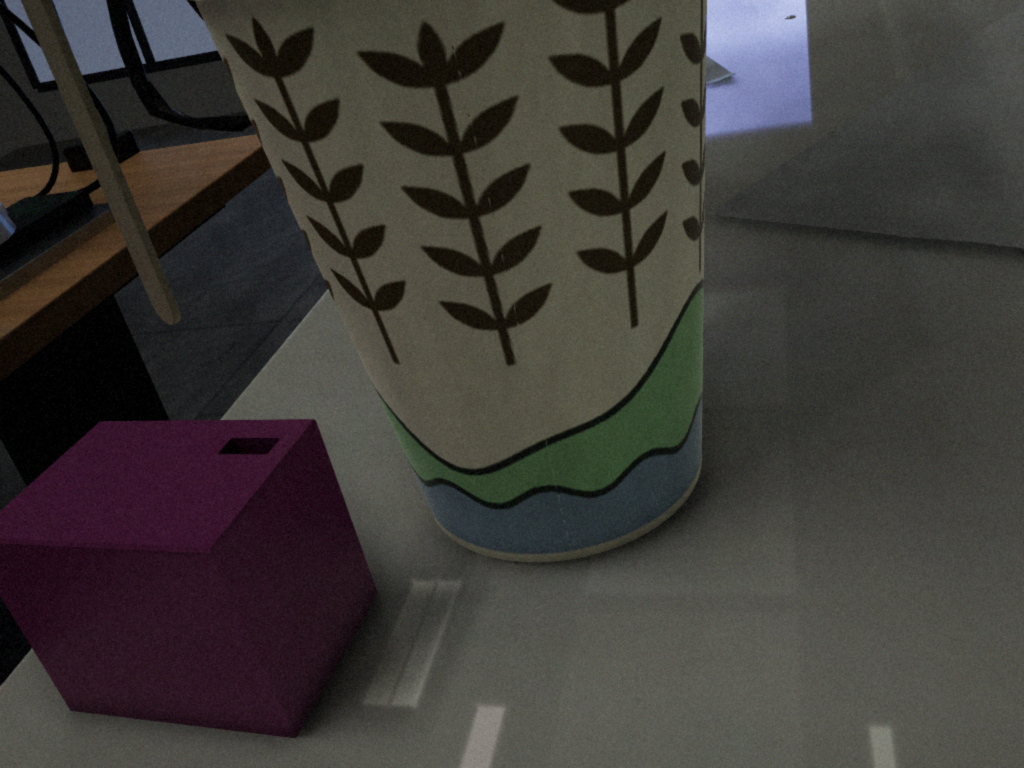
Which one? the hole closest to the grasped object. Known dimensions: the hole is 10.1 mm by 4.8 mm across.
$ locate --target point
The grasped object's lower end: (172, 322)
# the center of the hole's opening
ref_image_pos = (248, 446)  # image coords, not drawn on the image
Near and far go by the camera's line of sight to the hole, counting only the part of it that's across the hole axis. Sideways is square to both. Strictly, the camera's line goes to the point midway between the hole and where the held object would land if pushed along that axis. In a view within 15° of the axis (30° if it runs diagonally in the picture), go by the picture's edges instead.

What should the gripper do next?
Turn the grasped object 26 deg counterclockwise, as seen from its back end. Move the grasped object 3.7 mm right. Then slide it straight in.
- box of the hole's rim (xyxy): [216, 437, 280, 454]
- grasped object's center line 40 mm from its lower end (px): (63, 67)
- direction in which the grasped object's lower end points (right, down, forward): [0.20, 0.85, 0.49]
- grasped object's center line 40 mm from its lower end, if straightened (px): (64, 67)
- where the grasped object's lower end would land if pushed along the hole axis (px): (227, 454)
